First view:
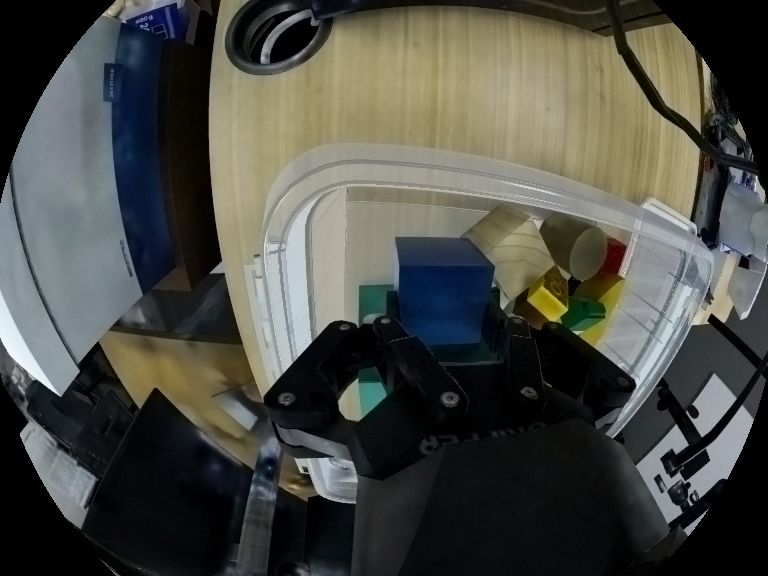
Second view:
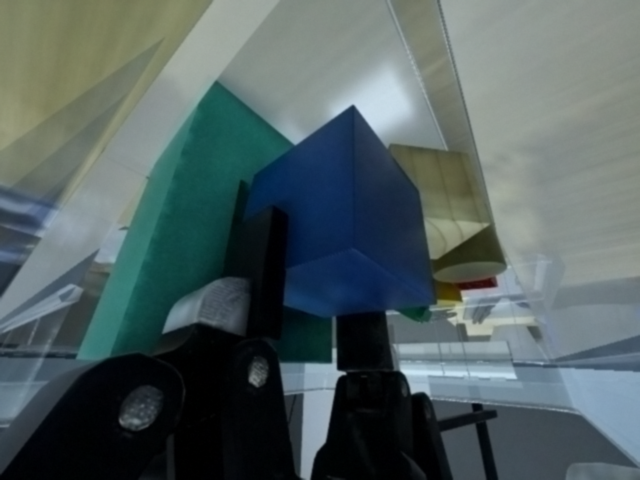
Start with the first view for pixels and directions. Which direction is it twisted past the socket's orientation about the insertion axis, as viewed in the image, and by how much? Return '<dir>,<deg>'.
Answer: clockwise,4
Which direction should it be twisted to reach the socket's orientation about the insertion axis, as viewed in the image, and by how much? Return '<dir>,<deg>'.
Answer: counterclockwise,4
